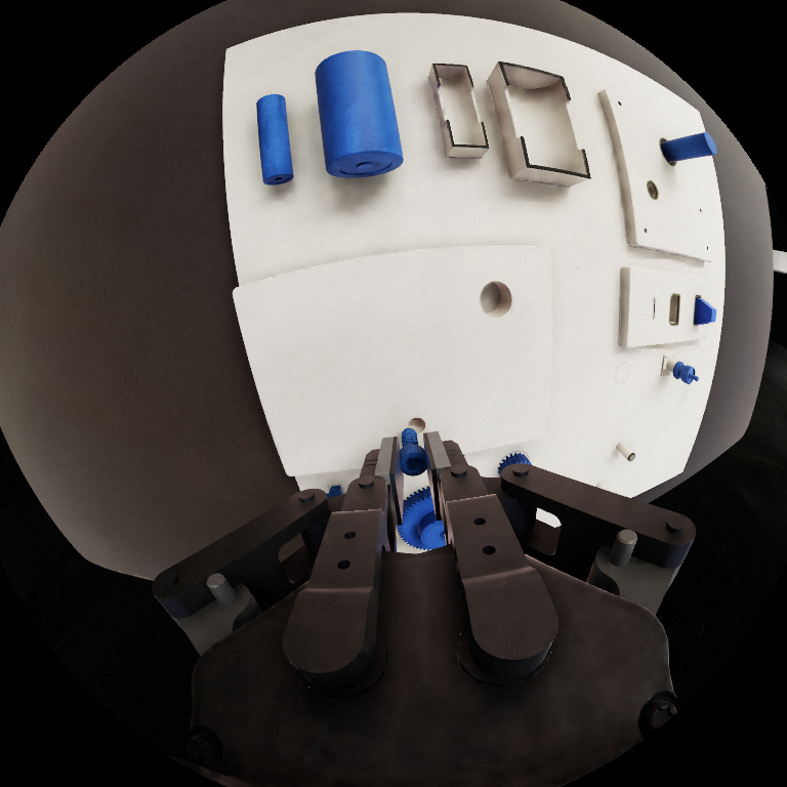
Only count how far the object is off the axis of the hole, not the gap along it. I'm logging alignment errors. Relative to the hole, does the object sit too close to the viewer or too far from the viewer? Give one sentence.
It sits too far from the viewer.

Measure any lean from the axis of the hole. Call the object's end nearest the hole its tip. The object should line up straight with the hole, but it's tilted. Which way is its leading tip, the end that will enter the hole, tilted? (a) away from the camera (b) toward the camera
a

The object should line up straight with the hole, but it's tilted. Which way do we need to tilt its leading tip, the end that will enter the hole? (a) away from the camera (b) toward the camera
b

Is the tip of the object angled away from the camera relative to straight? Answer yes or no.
yes

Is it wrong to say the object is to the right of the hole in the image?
Yes

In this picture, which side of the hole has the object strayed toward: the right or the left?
It has strayed toward the left.

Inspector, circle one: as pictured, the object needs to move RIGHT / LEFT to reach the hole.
Right
